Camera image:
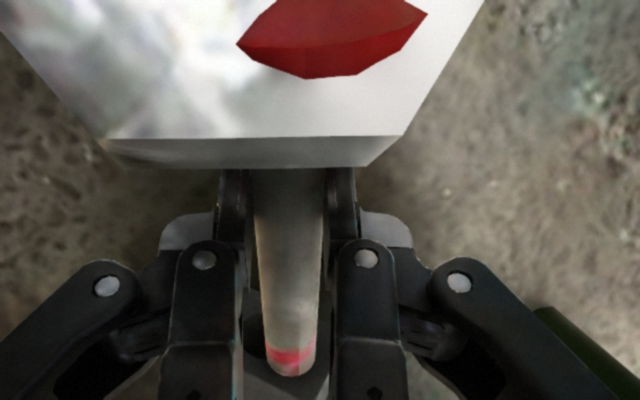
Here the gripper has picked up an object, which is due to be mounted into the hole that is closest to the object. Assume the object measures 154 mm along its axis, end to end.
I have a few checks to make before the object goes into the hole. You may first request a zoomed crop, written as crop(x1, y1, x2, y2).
crop(160, 150, 410, 400)
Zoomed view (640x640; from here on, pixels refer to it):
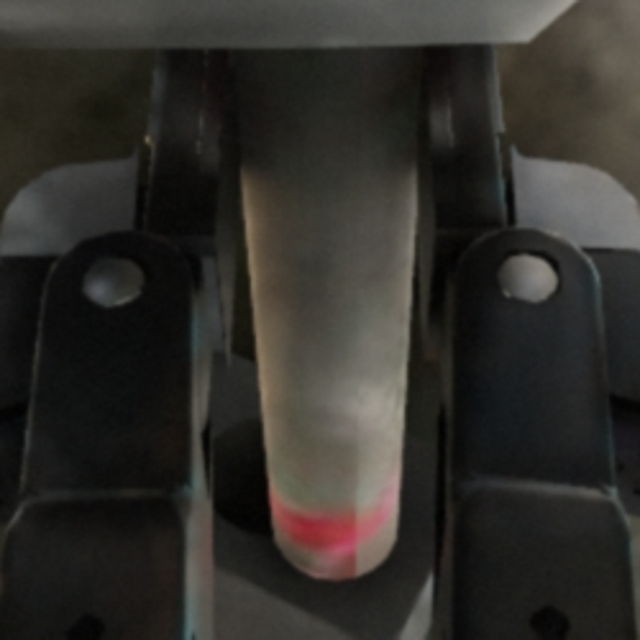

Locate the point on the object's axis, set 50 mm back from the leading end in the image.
[327, 315]

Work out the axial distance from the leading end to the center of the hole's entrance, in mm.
1.0 mm

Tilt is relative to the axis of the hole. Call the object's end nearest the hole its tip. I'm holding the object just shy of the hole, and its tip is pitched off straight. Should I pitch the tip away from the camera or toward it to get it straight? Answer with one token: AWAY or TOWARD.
TOWARD

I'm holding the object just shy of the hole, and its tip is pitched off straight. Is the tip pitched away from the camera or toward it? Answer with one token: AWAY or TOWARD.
AWAY

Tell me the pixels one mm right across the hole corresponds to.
6.3

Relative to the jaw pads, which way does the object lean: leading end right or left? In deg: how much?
Right, 1°

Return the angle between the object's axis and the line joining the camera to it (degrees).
31°

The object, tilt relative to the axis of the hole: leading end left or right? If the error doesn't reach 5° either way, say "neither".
Right

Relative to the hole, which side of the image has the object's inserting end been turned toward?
Right

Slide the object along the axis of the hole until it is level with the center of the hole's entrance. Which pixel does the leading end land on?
[334, 527]

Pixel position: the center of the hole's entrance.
[271, 474]

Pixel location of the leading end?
[335, 524]

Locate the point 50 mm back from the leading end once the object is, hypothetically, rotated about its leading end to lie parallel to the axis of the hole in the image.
[370, 311]

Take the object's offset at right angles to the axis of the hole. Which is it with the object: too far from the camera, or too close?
Too close to the camera, 8.1 mm.
